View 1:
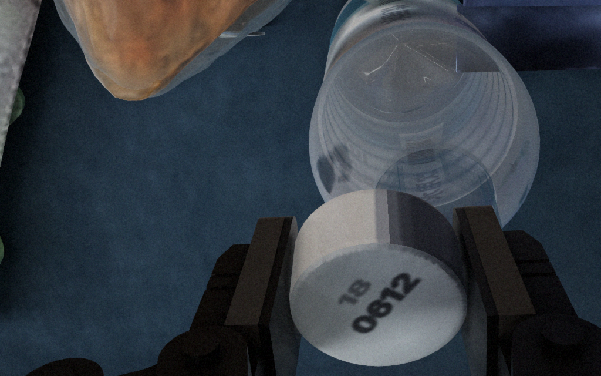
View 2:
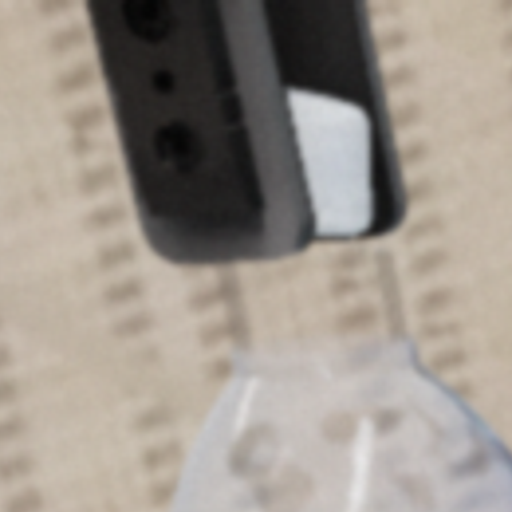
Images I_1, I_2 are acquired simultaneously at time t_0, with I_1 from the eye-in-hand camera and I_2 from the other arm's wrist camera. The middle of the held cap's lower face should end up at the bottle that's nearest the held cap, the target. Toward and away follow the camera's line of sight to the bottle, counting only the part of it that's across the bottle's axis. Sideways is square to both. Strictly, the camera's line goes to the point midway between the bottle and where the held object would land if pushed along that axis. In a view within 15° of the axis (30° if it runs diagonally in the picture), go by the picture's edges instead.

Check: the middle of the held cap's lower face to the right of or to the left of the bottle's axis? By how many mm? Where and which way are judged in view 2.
left, 5 mm
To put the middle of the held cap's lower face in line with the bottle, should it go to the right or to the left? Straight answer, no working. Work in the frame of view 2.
right
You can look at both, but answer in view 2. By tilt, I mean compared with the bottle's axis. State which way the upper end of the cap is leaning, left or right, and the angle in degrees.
Right, 10.1 degrees
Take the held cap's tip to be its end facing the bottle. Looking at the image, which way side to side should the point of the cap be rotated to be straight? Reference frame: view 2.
Right
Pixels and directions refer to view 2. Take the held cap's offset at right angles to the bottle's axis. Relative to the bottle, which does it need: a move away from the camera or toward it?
away
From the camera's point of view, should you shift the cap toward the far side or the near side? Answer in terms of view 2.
The far side
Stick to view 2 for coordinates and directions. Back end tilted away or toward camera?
toward
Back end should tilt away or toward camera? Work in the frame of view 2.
away
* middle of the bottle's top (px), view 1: [439, 234]
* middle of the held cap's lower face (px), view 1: [375, 249]
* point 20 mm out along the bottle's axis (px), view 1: [452, 294]
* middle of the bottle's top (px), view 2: [304, 253]
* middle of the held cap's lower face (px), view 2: [256, 216]
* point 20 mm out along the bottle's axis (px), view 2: [273, 101]
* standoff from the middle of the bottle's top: 6 mm
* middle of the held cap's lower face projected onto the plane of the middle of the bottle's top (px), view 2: [265, 260]
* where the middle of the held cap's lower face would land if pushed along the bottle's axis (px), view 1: [375, 234]
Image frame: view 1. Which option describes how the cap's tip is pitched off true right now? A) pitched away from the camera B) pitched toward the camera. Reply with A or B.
B
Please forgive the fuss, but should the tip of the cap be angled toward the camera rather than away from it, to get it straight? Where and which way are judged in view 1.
No
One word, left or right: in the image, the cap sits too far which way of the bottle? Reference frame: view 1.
left
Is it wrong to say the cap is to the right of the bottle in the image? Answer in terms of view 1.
Yes
